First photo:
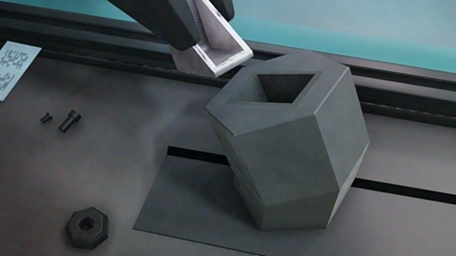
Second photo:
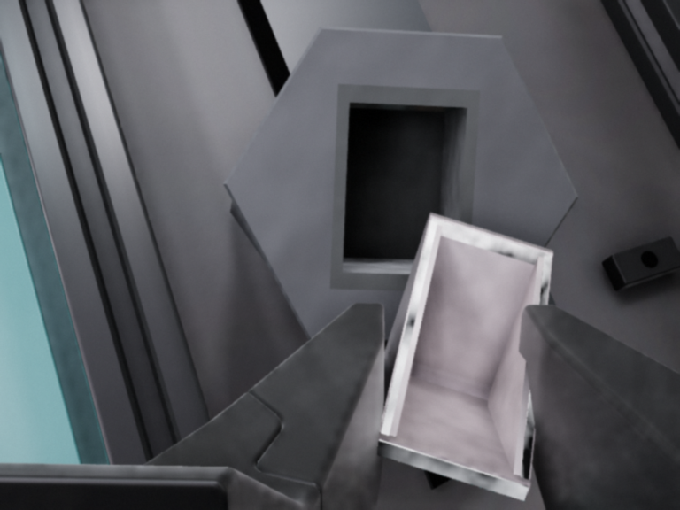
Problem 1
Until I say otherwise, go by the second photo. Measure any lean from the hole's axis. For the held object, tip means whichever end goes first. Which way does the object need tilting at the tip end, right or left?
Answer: Left
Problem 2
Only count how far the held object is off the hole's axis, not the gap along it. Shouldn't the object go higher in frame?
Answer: Yes
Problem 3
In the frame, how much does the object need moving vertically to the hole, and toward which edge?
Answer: 18 mm, toward the top edge
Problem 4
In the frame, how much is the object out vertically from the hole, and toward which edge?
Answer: 18 mm, toward the bottom edge
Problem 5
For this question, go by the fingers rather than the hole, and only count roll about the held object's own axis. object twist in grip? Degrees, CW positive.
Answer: +17°
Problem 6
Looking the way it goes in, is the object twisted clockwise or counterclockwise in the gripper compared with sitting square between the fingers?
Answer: It's twisted clockwise in the gripper.
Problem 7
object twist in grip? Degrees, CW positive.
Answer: +17°
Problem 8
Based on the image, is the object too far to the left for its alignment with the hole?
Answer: No
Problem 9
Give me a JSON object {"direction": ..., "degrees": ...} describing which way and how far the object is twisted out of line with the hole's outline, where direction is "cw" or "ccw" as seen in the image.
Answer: {"direction": "cw", "degrees": 15}
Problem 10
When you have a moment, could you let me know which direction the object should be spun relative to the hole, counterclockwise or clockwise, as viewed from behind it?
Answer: Counterclockwise
